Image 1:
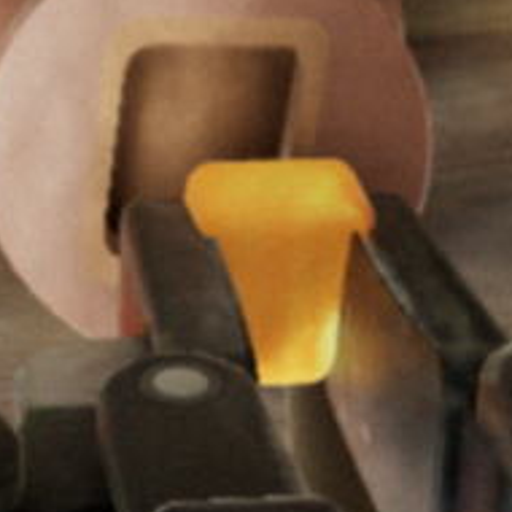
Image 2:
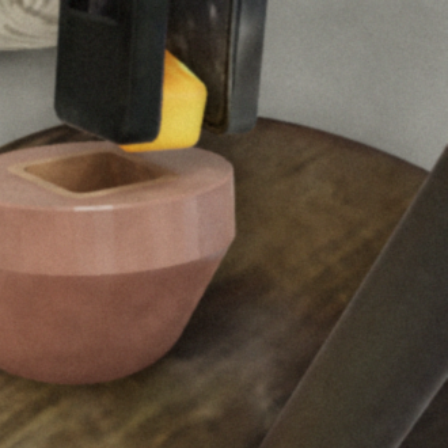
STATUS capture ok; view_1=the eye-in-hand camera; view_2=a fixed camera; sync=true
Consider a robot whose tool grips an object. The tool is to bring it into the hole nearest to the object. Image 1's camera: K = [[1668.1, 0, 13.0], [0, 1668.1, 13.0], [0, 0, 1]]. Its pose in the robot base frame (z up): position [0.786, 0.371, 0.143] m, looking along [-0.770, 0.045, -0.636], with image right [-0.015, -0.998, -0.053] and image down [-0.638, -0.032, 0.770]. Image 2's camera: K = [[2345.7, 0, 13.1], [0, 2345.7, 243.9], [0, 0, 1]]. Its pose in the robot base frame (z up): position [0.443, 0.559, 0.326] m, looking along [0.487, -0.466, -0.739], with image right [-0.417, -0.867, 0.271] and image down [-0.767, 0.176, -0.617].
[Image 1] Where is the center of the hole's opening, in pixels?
x=202, y=153

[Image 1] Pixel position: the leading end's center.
x=253, y=237

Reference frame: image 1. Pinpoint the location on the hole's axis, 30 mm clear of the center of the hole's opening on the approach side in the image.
x=223, y=248

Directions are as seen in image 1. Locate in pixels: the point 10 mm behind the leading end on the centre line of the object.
x=270, y=299

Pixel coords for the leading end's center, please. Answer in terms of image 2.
x=134, y=127

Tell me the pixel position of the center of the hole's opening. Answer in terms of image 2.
x=93, y=171

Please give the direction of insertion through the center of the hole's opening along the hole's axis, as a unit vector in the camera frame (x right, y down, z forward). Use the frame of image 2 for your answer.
[0.05, 0.96, 0.26]

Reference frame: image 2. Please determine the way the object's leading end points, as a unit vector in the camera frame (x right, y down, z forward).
[-0.18, 0.87, 0.46]

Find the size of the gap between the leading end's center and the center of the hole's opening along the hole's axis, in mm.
8 mm

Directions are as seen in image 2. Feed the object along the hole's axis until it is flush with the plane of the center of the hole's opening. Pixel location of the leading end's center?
x=136, y=173

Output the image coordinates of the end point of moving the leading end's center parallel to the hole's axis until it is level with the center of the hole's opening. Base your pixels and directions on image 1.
x=246, y=212

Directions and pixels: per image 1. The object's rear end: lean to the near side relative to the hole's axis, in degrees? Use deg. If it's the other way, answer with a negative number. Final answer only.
-18

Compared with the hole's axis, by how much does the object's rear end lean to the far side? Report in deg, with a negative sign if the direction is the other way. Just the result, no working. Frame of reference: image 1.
18

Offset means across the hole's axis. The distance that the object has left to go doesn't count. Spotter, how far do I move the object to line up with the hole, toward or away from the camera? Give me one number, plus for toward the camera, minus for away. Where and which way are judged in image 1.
+7 mm

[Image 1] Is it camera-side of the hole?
No.

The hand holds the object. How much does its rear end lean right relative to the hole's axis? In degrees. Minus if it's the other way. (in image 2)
14

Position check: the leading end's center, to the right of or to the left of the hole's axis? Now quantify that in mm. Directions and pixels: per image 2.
Right, 7 mm

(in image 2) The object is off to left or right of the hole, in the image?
Right
